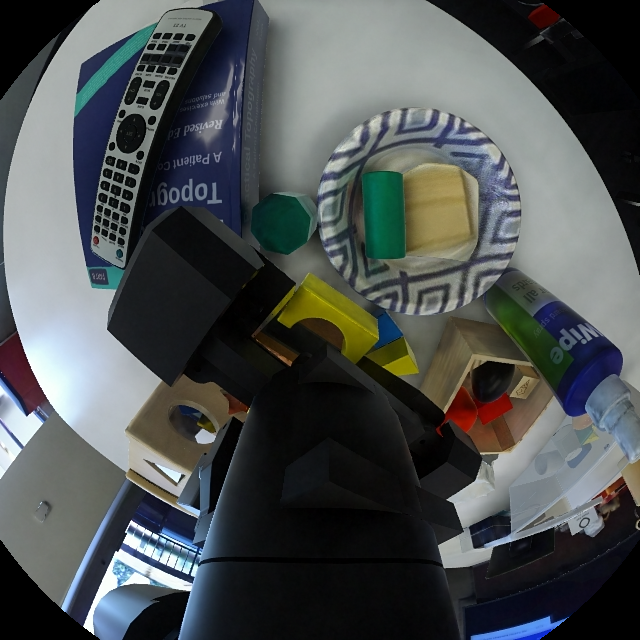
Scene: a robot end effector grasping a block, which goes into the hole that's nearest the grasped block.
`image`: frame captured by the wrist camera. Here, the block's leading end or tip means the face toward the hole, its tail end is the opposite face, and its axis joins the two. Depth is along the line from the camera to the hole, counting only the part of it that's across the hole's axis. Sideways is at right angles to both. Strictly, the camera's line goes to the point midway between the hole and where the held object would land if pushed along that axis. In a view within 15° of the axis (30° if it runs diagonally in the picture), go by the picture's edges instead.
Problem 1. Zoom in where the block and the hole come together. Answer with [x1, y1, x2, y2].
[220, 290, 380, 450]
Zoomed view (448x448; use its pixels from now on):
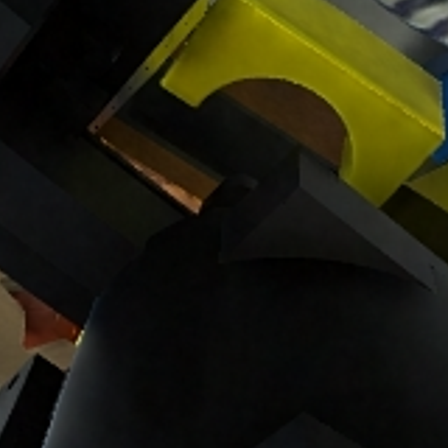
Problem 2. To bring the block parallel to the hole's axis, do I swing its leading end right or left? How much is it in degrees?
left, 1°
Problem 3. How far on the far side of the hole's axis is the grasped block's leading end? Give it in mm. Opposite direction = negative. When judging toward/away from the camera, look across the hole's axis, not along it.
1.8
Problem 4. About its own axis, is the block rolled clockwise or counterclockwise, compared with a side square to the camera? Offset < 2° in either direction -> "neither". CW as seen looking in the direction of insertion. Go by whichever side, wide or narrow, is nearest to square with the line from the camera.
counterclockwise
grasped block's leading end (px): [275, 125]
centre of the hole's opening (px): [244, 148]
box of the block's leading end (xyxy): [157, 35, 373, 222]
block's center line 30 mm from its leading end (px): [345, 39]
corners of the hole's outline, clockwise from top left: [157, 55], [342, 176], [338, 247], [125, 114]
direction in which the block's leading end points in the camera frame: [-0.55, 0.70, 0.45]
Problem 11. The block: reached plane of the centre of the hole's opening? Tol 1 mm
no
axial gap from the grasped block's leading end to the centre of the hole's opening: 10.0 mm
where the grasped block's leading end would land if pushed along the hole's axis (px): [253, 151]
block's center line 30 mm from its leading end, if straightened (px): [348, 40]
